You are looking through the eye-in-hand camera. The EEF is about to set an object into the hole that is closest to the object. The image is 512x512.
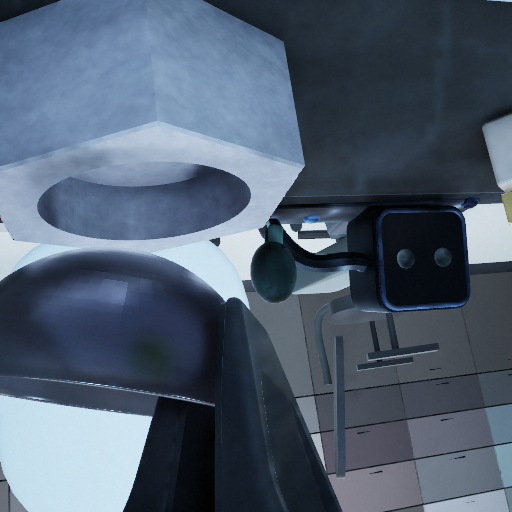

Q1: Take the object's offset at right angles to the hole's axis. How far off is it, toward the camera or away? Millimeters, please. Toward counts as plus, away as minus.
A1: +24 mm
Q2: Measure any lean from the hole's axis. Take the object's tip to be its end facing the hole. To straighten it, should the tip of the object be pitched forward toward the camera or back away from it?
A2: The tip should be pitched forward toward the camera.
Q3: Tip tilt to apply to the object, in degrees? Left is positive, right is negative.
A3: +14.5°
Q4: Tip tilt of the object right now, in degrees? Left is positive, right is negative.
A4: -14.5°
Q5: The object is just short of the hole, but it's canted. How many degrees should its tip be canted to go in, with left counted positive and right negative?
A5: +14.5°
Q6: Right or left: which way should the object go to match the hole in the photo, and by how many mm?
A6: Right, 4 mm
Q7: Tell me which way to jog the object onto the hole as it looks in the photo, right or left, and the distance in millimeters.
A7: Right, 4 millimeters
